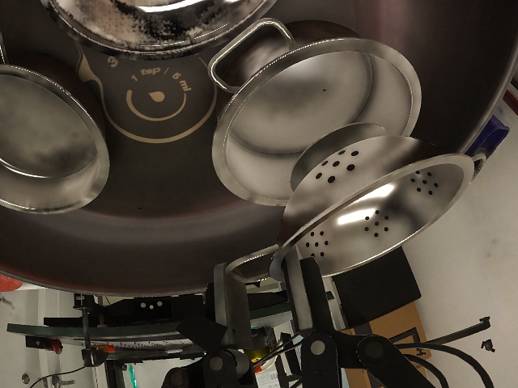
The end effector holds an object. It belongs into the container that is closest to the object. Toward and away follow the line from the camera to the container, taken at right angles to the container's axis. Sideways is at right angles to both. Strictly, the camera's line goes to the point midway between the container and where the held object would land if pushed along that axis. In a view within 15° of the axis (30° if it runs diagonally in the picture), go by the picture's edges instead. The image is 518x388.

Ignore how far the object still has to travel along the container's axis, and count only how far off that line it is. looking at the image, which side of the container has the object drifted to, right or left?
right

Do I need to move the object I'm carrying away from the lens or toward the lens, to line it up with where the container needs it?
I need to move it toward the lens.

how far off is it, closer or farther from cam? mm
farther, 19.8 mm

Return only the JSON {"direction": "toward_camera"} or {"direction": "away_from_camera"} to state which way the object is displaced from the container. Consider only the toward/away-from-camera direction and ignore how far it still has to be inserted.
{"direction": "away_from_camera"}

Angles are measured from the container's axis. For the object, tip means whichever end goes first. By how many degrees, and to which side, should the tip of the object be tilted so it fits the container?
2° to the right

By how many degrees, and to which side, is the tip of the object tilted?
2° to the left

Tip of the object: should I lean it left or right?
Right.
